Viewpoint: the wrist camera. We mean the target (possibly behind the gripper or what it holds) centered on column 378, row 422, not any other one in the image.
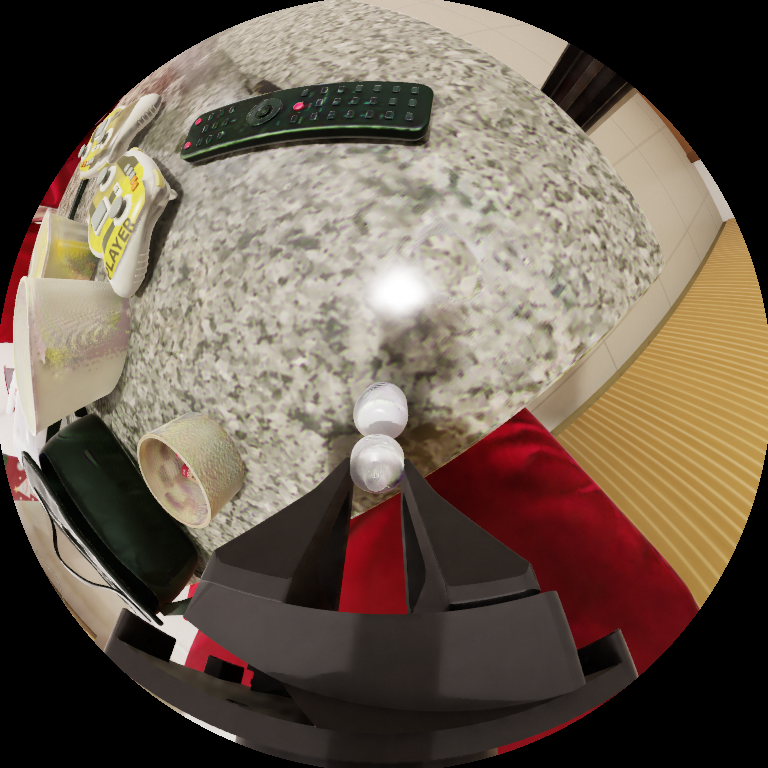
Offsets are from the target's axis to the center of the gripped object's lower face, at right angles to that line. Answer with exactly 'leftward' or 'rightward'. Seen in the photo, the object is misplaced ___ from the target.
rightward
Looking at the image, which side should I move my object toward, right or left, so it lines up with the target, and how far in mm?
Left, 3.7 mm
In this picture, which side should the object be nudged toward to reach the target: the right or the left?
It should be nudged toward the left.
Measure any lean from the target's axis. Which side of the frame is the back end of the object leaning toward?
Right
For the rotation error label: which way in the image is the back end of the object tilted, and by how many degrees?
Right, 5°
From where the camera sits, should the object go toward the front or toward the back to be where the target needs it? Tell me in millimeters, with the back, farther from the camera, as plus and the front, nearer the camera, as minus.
-6.4 mm
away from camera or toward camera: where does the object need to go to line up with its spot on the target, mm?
toward camera, 6.4 mm
